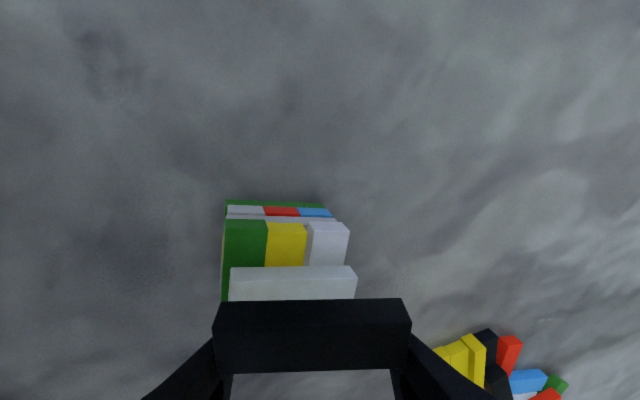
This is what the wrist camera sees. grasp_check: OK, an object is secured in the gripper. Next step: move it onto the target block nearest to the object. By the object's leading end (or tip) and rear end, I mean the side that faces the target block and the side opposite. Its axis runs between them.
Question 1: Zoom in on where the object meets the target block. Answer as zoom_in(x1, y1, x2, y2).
zoom_in(130, 90, 440, 400)
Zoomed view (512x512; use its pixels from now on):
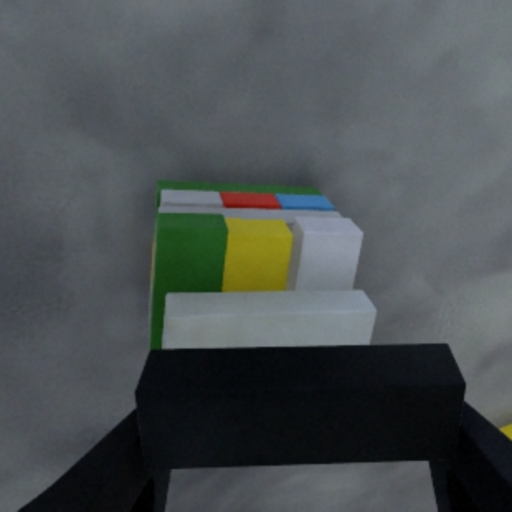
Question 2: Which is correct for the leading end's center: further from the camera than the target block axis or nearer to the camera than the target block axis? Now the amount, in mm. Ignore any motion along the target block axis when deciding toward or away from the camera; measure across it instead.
Further, 2.0 mm
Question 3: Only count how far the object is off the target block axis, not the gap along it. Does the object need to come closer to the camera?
Yes.
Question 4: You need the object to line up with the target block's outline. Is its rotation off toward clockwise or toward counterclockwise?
It's off toward counterclockwise.
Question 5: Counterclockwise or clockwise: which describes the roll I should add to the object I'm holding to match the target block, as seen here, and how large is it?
Clockwise, 8°.
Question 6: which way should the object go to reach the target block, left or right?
right
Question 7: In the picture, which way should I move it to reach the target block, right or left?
right
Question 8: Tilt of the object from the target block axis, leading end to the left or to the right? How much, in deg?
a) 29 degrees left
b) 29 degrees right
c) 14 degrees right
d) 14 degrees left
c
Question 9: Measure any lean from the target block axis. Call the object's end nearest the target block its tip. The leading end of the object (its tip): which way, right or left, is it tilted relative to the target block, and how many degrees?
Right, 14°
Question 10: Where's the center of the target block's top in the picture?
(258, 263)
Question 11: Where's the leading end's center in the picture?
(301, 382)
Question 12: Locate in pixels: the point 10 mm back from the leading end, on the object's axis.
(302, 427)
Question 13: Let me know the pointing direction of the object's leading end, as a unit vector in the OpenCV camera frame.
[-0.05, -0.36, 0.93]
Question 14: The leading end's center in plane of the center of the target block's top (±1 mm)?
No
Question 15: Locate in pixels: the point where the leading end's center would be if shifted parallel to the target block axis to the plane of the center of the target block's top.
(256, 271)
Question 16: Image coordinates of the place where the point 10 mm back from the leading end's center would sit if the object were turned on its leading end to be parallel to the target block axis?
(318, 424)
